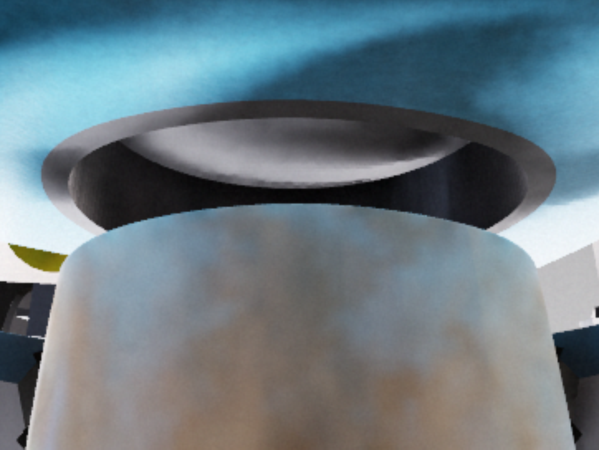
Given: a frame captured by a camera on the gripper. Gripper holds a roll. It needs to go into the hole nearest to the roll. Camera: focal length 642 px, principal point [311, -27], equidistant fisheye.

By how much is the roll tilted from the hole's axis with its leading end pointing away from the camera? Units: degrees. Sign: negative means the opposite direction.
+13
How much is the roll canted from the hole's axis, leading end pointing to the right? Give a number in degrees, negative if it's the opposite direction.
-1
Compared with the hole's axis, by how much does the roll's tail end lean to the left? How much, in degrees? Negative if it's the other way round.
-1
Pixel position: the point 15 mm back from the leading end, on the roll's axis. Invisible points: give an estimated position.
[299, 421]
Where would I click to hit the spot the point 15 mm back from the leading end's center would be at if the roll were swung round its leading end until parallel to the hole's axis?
[298, 424]
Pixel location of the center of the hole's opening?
[297, 218]
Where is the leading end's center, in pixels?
[297, 321]
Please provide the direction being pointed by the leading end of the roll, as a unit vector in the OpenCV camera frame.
[-0.03, -0.61, 0.79]
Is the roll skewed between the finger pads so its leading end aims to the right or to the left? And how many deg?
0 degrees
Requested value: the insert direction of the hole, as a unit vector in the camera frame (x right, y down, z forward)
[-0.01, -0.77, 0.64]
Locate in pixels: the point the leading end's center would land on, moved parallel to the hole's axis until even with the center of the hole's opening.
[296, 216]
